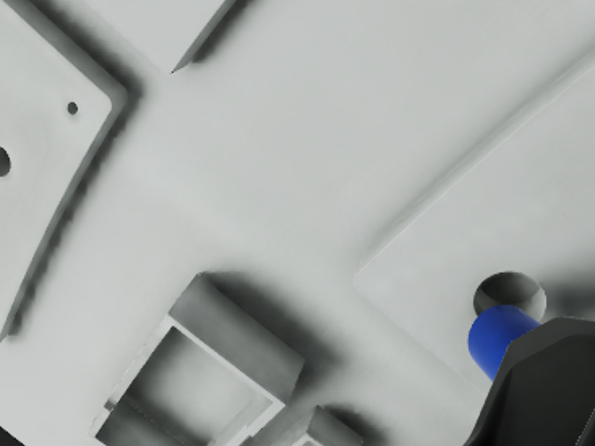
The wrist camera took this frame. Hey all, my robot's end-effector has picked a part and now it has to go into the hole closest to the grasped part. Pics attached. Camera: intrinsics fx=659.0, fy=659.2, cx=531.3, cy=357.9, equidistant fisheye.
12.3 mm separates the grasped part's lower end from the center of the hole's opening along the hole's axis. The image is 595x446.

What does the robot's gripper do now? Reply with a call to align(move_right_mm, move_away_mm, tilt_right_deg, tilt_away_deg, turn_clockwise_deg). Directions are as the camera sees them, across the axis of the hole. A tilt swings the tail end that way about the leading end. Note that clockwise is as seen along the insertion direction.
align(1.7, -1.6, -19, 18, 0)
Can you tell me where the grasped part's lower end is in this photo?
(501, 338)
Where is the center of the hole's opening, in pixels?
(509, 303)
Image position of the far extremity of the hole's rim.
(508, 333)
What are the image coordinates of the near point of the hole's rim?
(510, 272)
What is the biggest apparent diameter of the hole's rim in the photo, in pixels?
72 px
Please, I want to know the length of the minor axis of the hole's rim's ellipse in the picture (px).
60 px
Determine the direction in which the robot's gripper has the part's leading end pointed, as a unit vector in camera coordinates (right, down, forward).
[-0.35, -0.31, 0.88]
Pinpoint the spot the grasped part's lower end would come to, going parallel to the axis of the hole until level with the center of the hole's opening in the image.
(502, 308)
